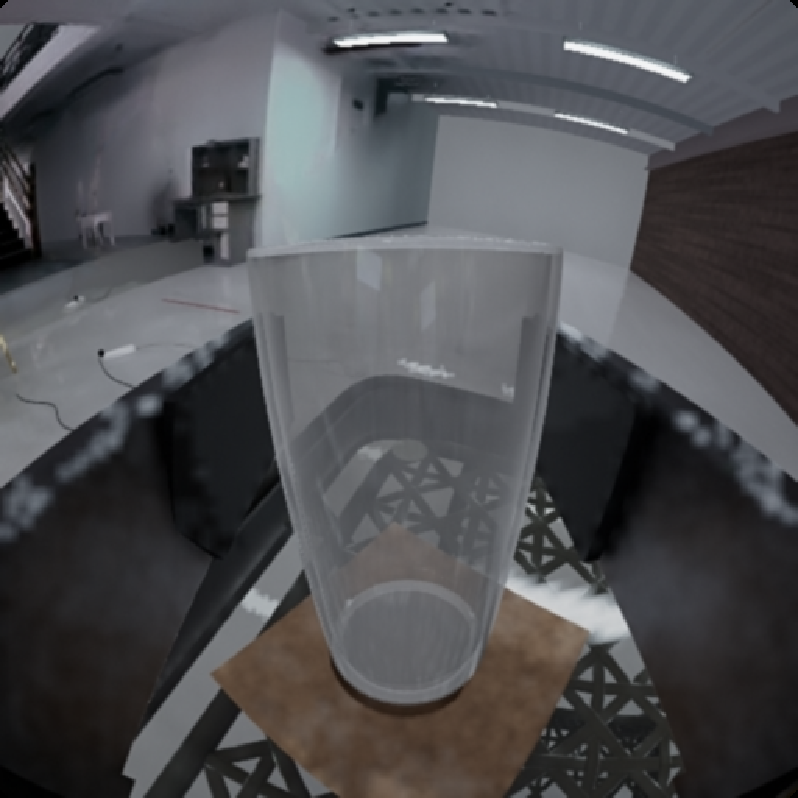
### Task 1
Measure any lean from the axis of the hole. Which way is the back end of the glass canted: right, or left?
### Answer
It's canted left.
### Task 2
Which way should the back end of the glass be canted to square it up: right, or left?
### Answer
It should be canted right.
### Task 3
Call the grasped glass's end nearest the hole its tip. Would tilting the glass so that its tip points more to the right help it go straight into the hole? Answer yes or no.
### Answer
no
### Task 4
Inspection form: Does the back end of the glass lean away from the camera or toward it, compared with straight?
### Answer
The back end leans 6.7° away from the camera.
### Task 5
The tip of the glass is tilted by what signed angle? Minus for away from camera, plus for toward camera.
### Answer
+6.7°
